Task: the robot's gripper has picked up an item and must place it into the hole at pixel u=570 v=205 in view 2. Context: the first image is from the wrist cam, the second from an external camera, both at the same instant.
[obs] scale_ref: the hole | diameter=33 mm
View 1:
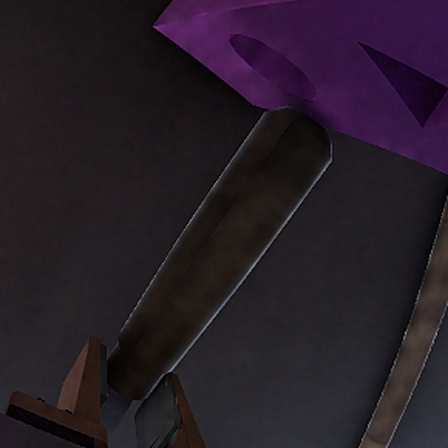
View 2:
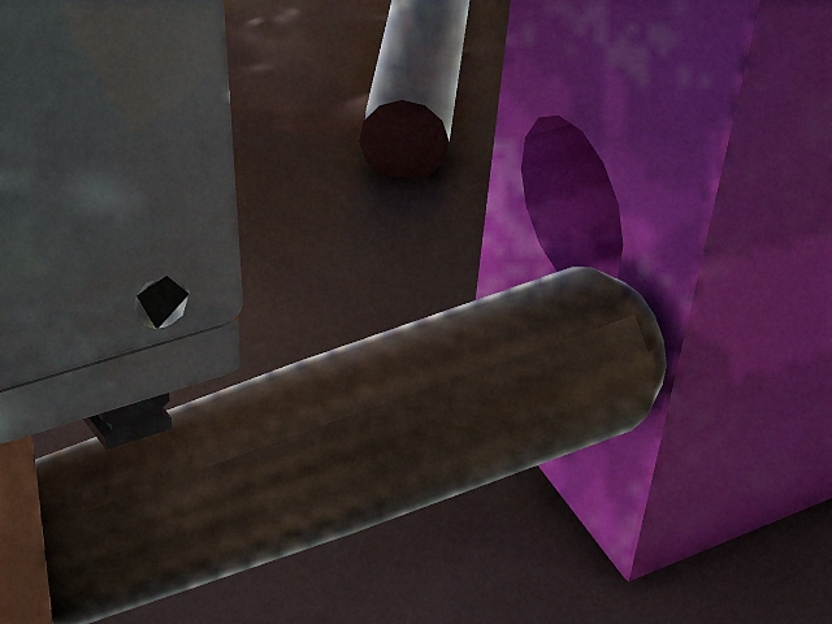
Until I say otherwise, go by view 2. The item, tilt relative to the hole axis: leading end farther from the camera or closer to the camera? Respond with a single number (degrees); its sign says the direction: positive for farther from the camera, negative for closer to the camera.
1

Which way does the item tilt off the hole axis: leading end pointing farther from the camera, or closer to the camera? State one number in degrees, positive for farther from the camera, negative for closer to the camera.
1

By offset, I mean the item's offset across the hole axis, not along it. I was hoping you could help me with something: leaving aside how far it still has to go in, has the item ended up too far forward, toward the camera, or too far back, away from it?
forward

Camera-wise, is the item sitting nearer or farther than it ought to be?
nearer
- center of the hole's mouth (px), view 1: [272, 67]
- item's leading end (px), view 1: [307, 123]
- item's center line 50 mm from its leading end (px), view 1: [226, 236]
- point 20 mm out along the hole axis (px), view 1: [235, 117]
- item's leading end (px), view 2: [631, 337]
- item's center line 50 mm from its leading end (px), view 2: [369, 431]
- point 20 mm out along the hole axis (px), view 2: [471, 236]
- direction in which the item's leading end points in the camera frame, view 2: [0.87, -0.29, 0.40]
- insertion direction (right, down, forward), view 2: [0.88, -0.29, 0.39]
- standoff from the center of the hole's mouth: 0.004 m
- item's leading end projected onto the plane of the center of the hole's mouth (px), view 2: [649, 331]
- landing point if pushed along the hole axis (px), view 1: [313, 115]

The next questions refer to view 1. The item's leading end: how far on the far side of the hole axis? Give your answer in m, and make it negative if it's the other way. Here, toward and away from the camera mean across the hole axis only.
0.019

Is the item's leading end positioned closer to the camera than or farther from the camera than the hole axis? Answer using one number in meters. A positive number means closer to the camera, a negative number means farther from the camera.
-0.019
